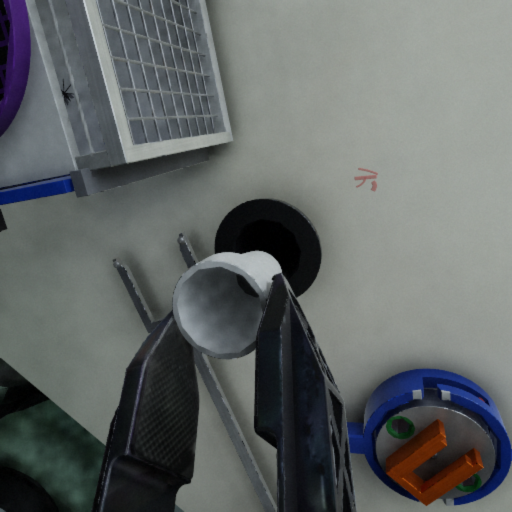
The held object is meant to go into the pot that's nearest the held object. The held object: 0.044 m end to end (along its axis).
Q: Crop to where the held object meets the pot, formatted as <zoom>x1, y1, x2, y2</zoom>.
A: <zoom>190, 170, 380, 360</zoom>
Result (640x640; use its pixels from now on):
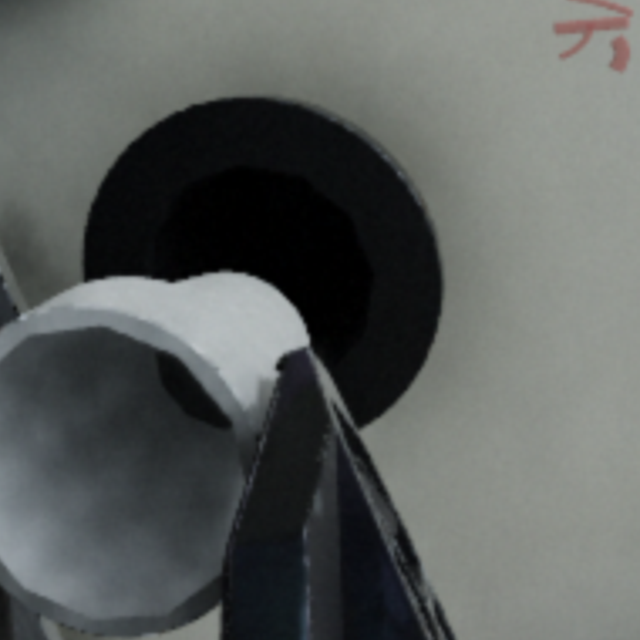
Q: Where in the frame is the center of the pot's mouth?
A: [255, 281]
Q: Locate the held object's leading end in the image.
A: [231, 352]
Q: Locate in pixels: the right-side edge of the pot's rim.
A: [368, 291]
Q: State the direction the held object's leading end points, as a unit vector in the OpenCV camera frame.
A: [0.29, -0.22, 0.93]
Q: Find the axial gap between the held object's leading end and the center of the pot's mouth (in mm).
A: 22.1
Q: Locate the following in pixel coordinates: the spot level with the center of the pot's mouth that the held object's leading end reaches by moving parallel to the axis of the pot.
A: [274, 296]
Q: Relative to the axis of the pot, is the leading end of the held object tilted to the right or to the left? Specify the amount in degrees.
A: 1° right
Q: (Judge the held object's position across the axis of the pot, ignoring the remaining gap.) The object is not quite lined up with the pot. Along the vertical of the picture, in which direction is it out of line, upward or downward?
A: Downward
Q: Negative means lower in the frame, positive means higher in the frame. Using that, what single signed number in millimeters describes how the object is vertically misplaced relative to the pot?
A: -1.9 mm
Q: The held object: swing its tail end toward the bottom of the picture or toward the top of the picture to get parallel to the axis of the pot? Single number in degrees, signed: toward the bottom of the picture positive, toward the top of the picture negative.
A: +5
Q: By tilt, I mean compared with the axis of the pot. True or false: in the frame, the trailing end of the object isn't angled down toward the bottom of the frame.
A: True
